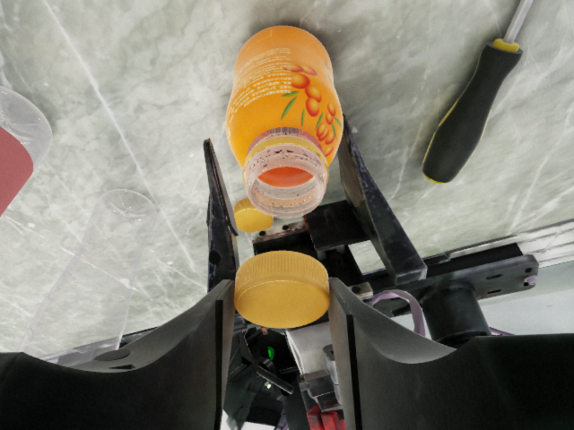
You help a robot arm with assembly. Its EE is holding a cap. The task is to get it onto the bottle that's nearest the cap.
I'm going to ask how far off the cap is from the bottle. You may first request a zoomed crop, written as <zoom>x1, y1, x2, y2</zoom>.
<zoom>160, 110, 420, 370</zoom>
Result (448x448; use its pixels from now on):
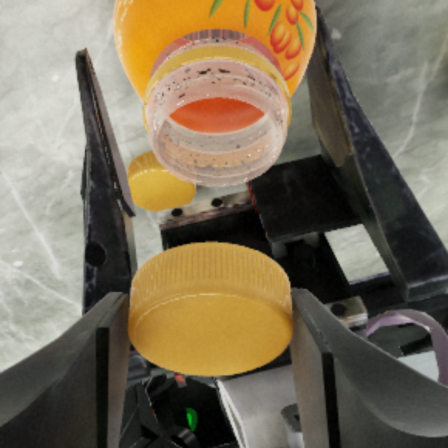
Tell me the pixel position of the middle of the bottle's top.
(217, 144)
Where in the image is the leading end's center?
(210, 293)
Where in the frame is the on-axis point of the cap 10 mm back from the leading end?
(210, 327)
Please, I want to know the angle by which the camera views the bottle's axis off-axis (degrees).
45 deg
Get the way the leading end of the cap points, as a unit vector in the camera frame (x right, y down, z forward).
[-0.01, -0.69, 0.72]
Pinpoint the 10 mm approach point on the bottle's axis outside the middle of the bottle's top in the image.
(218, 172)
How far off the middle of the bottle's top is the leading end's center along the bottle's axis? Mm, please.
30.7 mm
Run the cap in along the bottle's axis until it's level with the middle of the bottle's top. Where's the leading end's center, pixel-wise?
(209, 200)
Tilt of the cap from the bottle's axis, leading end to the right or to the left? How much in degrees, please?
0 deg
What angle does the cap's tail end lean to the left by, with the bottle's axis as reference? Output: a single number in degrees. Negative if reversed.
0
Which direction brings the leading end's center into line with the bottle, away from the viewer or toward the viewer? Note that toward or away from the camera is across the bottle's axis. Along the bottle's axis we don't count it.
toward
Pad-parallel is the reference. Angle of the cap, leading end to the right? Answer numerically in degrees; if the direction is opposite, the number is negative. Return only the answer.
0
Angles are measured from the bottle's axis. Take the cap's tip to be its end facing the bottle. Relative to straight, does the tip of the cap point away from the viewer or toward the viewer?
away
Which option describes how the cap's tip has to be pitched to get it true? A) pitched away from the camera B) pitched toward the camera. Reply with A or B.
B
